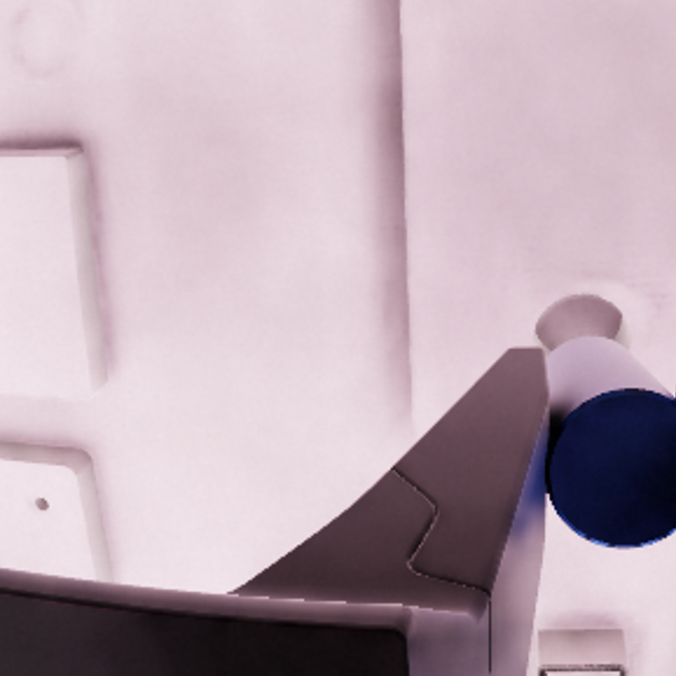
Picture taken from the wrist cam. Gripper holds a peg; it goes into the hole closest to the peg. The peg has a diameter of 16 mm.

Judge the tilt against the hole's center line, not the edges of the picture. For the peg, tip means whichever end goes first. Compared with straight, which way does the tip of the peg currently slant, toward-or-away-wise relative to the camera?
Away from the camera

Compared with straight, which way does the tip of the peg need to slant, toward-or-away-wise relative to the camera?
Toward the camera

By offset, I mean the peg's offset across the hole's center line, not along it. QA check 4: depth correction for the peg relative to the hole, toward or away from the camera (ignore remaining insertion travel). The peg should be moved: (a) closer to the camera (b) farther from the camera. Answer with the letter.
b

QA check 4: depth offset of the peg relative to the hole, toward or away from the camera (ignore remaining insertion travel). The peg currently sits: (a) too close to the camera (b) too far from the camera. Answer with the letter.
a

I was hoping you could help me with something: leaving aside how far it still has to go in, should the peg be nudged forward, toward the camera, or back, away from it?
back

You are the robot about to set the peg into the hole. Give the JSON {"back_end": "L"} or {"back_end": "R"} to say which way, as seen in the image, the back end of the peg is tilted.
{"back_end": "R"}

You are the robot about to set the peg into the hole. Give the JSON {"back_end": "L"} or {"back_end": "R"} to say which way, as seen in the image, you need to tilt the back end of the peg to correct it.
{"back_end": "L"}

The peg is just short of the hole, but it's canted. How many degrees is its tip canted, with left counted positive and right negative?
+3°
